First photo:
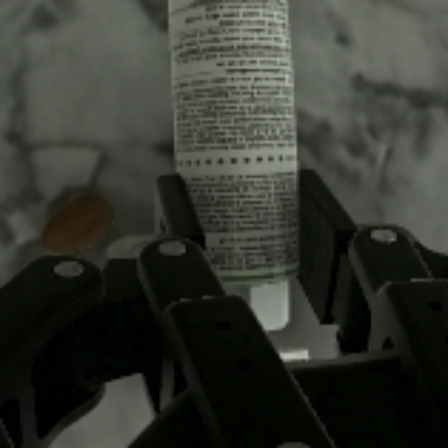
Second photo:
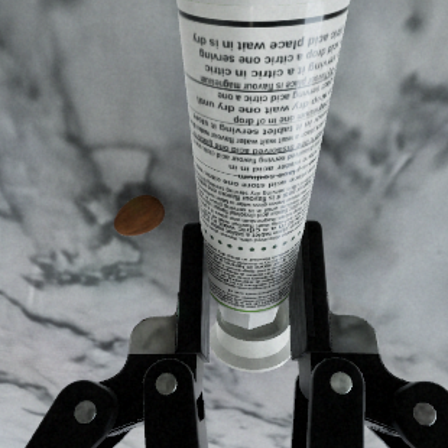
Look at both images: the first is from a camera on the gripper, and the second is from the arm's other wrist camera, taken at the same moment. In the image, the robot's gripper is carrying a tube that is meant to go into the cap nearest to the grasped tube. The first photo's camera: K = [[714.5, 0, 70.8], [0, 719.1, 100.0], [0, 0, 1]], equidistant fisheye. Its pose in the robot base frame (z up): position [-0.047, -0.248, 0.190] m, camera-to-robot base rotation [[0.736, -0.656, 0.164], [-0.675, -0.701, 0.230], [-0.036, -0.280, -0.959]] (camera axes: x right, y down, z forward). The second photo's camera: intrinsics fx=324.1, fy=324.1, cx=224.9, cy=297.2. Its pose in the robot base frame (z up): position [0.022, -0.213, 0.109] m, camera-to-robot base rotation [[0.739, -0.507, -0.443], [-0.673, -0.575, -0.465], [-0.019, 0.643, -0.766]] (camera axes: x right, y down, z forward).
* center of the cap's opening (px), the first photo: (249, 354)
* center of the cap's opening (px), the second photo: (253, 315)
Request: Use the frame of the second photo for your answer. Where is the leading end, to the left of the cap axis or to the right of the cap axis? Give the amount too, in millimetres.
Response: left, 2 mm
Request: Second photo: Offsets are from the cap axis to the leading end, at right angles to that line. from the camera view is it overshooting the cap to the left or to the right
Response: to the left
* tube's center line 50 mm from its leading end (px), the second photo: (254, 177)
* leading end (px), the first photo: (240, 323)
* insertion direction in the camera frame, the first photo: [0.03, 0.95, -0.32]
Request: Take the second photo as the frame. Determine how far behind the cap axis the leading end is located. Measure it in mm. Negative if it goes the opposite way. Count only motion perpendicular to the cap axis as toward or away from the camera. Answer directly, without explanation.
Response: -2
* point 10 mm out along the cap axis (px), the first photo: (246, 313)
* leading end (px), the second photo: (248, 302)
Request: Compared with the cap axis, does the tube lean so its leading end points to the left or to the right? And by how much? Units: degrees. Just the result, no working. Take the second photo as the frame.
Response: left, 1.0°
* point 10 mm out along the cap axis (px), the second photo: (253, 294)
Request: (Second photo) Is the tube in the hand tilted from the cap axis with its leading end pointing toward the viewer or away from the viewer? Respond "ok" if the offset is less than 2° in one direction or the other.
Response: away
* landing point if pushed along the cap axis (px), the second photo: (247, 318)
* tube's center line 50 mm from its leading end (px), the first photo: (234, 113)
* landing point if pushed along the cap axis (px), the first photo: (242, 355)
